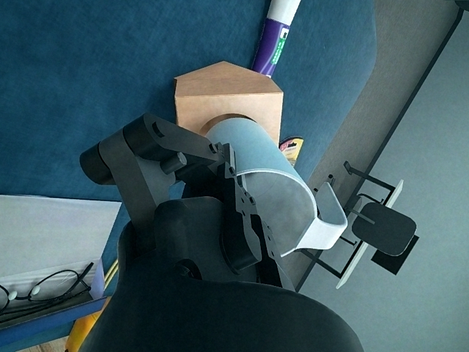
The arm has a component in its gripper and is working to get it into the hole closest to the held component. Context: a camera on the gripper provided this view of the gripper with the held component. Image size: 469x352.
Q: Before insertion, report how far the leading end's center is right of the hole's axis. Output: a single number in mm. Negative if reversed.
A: 4

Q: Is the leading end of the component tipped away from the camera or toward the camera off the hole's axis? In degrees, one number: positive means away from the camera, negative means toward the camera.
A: 0

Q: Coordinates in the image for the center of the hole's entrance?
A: [230, 147]

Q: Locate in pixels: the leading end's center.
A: [235, 150]

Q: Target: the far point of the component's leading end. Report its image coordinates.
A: [243, 177]

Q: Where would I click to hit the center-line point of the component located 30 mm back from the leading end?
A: [240, 166]

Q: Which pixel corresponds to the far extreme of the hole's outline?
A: [238, 176]

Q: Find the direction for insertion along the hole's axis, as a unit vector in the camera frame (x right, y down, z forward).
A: [-0.13, -0.54, 0.83]

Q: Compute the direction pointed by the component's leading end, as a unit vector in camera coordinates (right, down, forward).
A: [-0.12, -0.53, 0.84]

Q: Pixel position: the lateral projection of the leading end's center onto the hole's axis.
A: [232, 154]

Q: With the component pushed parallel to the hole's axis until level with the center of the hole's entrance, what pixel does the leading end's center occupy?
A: [234, 143]
